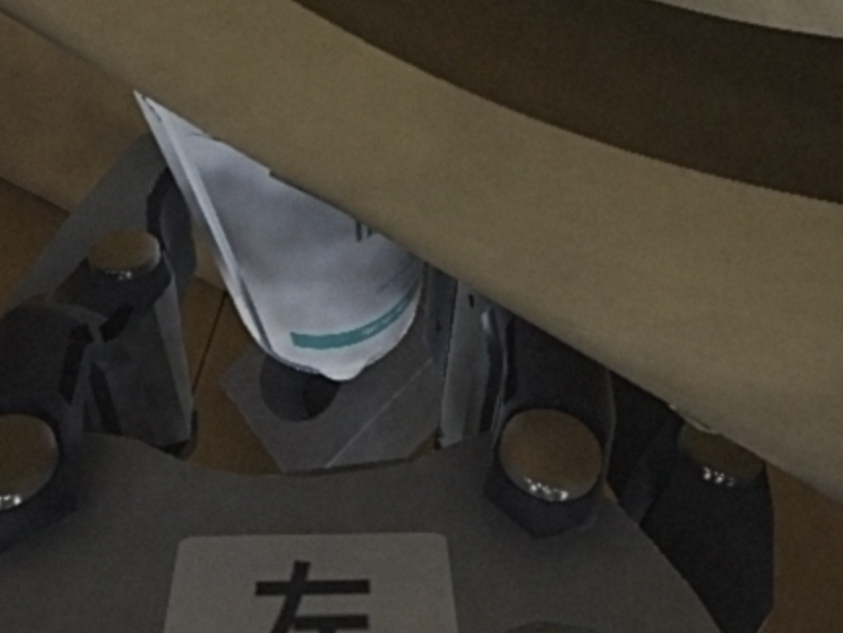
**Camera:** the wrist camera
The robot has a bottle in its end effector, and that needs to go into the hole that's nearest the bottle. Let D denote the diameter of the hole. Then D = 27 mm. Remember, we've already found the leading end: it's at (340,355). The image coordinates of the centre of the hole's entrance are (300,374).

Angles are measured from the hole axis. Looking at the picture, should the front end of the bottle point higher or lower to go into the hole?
higher

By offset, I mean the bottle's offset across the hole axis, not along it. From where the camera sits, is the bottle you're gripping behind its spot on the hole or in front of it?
In front

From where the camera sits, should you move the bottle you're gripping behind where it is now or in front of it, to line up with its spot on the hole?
Behind

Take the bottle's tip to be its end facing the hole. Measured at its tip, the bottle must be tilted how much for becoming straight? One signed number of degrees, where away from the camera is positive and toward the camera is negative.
-19°

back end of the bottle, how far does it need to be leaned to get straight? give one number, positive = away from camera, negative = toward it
+19°
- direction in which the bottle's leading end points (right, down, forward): [0.01, 0.43, 0.90]
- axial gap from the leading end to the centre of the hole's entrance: 6.3 mm
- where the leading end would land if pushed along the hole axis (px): (350,360)
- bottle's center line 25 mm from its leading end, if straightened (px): (298,333)
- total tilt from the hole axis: 23°
